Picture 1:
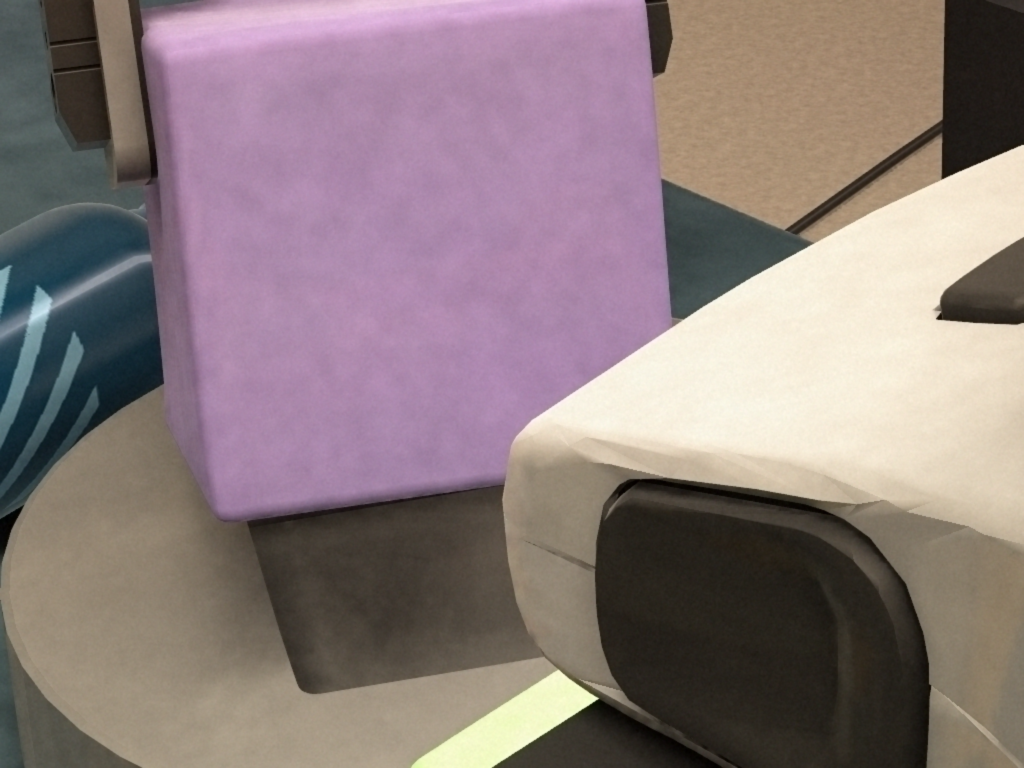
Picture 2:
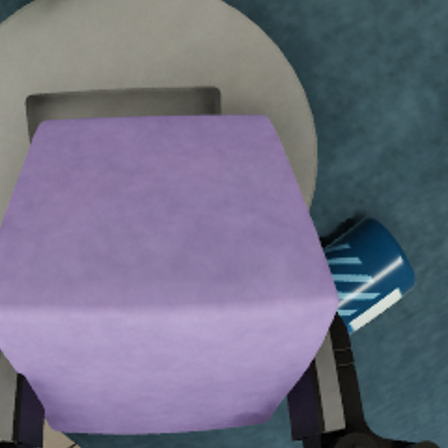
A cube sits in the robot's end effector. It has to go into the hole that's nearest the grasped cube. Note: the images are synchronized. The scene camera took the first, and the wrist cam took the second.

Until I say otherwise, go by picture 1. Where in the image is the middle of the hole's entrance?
[484, 533]
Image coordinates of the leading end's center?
[412, 446]
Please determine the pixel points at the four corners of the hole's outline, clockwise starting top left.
[224, 455], [645, 389], [769, 618], [301, 698]
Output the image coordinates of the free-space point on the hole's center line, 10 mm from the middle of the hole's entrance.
[481, 479]
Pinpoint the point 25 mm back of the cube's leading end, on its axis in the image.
[395, 289]
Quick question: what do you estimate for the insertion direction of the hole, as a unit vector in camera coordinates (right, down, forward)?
[0.04, 0.87, 0.50]
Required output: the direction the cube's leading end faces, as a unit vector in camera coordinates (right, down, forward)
[0.09, 0.97, 0.21]
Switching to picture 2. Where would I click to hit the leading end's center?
[156, 200]
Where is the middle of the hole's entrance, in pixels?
[126, 182]
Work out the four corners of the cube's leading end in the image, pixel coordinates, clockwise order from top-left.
[40, 117], [268, 112], [242, 262], [71, 266]
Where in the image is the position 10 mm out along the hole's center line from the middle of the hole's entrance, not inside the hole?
[125, 192]
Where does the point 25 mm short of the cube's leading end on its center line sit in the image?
[157, 255]
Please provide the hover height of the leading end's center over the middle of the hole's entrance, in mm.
17.8
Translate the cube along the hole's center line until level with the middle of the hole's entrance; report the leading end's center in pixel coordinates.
[154, 182]
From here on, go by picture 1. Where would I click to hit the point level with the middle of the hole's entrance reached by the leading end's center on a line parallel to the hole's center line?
[418, 543]
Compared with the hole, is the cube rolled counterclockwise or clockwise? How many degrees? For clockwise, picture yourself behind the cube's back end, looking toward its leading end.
0°
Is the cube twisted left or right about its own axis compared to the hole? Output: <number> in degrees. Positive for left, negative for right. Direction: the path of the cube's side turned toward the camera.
0
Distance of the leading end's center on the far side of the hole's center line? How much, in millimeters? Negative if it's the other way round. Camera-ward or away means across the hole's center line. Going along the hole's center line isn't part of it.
-1.7
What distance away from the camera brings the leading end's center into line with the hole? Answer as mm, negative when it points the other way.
1.7
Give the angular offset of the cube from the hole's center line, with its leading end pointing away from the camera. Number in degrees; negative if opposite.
-18
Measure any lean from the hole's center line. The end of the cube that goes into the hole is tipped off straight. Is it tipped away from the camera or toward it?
toward
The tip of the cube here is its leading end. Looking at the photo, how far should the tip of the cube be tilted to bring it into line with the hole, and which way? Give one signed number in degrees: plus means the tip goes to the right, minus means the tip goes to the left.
-2°
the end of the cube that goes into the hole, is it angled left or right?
right
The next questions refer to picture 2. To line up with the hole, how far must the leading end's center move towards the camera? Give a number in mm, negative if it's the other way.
-0.3
